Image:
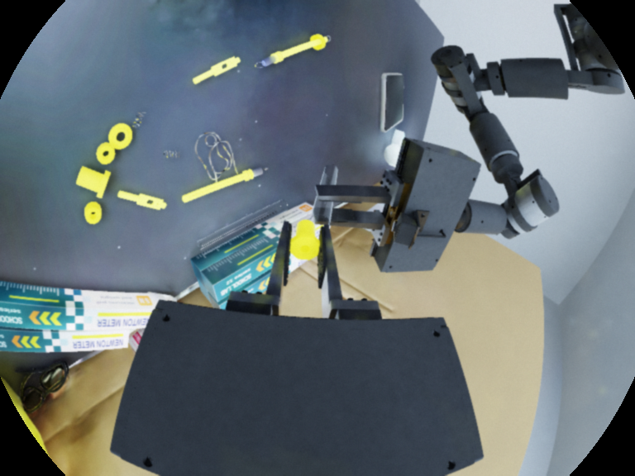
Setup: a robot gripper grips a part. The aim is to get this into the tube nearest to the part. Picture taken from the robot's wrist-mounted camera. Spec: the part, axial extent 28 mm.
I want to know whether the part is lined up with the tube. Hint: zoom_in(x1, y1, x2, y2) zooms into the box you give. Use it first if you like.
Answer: zoom_in(250, 190, 350, 290)
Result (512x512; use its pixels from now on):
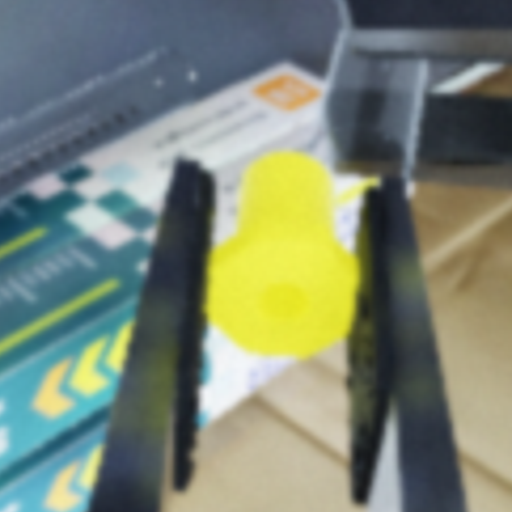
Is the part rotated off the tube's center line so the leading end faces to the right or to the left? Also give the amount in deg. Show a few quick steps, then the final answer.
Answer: Leading end at (287, 189)
20 mm back along its center line: (284, 266)
If it were straight, that would be at (265, 259)
The difference has a component of 19.5 px to the right
At about 6.46 px/mm, that's 19.5 / 6.46 = 3.0 mm
Its tail end leans asin(3.0 / 20) = 9° that way, so its leading end points to the left
Answer: 9 degrees left
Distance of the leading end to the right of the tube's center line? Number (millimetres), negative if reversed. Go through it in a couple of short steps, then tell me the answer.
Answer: Leading end at (287, 189), tube at (356, 170)
Gap along the axis ≈ 9.4 mm
Pushed straight in, it lands at (295, 159)
Its miss has a component of 61.8 px to the left
Scale that way ≈ 5.75 px/mm
Offset = 61.8 / 5.75 = 10.7 mm
Answer: -10.7
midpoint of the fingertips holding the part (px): (283, 235)
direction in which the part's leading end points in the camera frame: [-0.02, -0.64, 0.77]
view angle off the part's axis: 37 degrees
